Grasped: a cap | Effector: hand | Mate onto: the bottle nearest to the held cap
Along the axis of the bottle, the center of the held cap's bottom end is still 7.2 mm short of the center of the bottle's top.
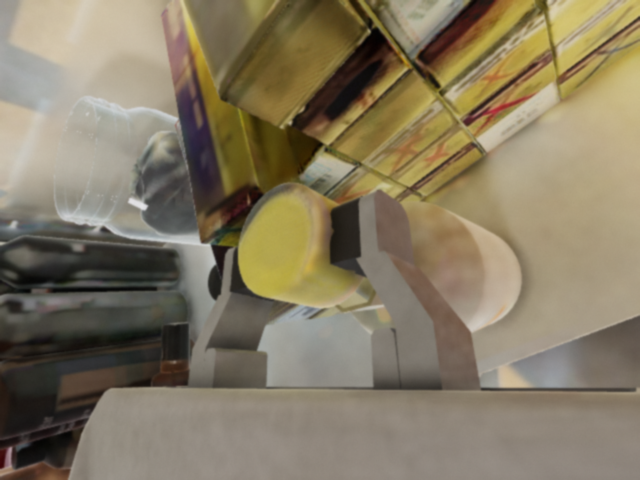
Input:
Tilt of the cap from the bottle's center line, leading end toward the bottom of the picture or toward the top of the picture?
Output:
Down

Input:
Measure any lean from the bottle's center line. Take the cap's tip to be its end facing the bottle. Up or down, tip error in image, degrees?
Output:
Down 10°

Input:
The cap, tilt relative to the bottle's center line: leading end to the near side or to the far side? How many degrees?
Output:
Near side, 3°

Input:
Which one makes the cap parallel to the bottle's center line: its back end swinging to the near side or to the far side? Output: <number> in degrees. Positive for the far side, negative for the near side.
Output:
-3

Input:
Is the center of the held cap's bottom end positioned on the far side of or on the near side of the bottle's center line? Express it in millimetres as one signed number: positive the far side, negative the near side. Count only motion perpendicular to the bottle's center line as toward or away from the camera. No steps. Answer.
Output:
+3.0

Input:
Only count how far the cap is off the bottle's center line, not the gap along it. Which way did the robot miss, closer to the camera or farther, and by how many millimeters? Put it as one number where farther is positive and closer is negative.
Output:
+3.0 mm

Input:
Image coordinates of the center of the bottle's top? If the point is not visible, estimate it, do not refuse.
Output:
[347, 271]

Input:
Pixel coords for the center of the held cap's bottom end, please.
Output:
[328, 257]

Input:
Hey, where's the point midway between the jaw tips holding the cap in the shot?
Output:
[306, 225]

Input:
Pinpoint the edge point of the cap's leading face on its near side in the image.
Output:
[371, 259]

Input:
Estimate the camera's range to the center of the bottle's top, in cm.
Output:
11.8 cm

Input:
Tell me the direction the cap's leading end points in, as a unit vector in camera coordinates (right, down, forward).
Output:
[0.64, 0.27, 0.72]

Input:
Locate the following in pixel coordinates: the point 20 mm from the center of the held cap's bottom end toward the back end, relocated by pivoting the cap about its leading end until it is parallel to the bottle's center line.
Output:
[286, 253]

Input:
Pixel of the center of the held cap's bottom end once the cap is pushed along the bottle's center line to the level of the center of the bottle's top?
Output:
[341, 258]
